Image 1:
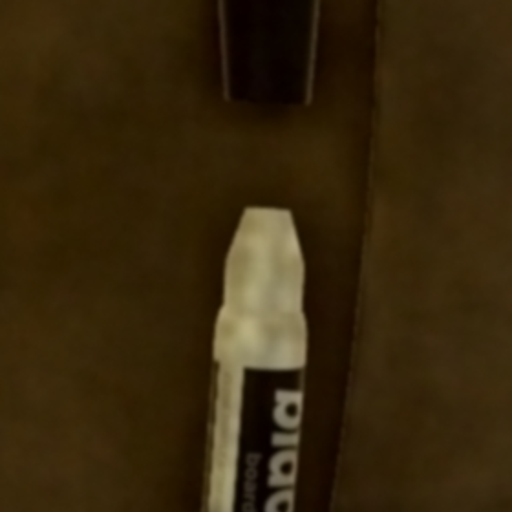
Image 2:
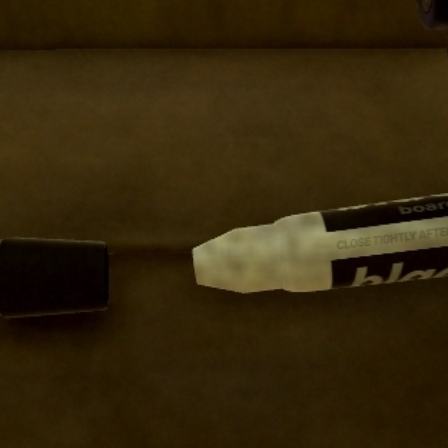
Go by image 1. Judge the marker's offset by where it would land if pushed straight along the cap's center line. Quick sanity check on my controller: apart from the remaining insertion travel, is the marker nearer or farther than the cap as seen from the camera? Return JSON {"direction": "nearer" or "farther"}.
{"direction": "nearer"}

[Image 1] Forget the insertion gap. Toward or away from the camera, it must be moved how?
Away from the camera

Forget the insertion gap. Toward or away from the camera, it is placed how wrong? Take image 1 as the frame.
Too much toward the camera

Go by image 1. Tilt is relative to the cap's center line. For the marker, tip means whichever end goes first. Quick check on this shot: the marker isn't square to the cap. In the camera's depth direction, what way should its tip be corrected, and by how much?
Toward the camera, 10°

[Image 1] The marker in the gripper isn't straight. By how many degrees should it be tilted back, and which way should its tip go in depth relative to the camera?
10°, tip toward the camera

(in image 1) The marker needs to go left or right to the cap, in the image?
Left

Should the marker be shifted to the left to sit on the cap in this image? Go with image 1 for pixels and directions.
Yes
